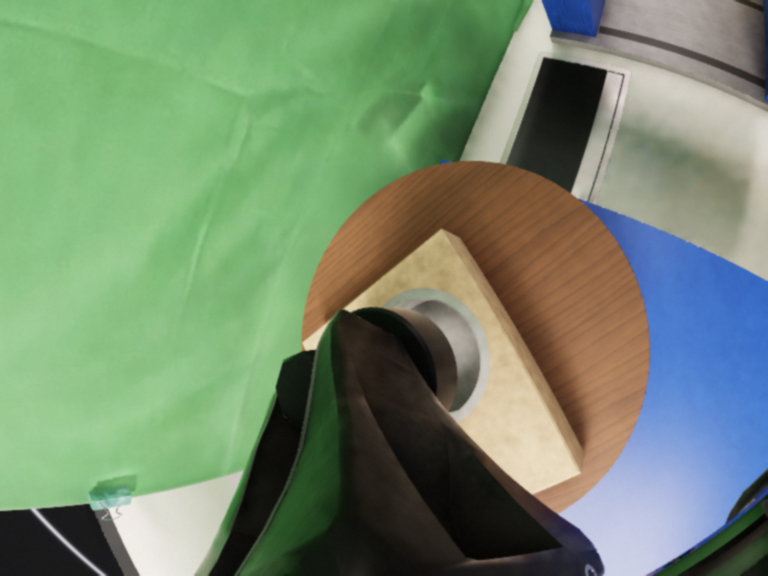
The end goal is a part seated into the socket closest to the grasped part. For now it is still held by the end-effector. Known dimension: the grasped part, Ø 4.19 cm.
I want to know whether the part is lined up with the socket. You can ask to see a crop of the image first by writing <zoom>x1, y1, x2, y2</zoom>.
<zoom>190, 260, 490, 560</zoom>
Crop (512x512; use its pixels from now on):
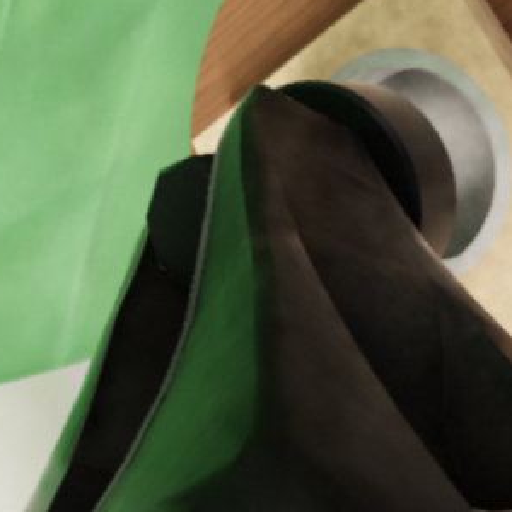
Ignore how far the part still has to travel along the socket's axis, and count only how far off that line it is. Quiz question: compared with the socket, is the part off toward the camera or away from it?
Away from it
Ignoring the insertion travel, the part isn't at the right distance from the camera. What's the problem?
It's too far from the camera.
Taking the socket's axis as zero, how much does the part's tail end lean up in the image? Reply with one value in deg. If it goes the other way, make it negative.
-1
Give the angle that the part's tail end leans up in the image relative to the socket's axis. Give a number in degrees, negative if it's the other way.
-1
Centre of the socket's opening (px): [393, 171]
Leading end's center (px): [356, 192]
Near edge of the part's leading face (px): [455, 170]
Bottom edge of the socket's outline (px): [415, 274]
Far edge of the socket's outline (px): [309, 189]
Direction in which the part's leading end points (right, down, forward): [0.56, 0.06, 0.82]
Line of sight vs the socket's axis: 29°
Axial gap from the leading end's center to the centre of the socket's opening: 11.0 mm
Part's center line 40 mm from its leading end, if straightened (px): [203, 223]
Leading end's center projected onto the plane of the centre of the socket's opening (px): [384, 185]
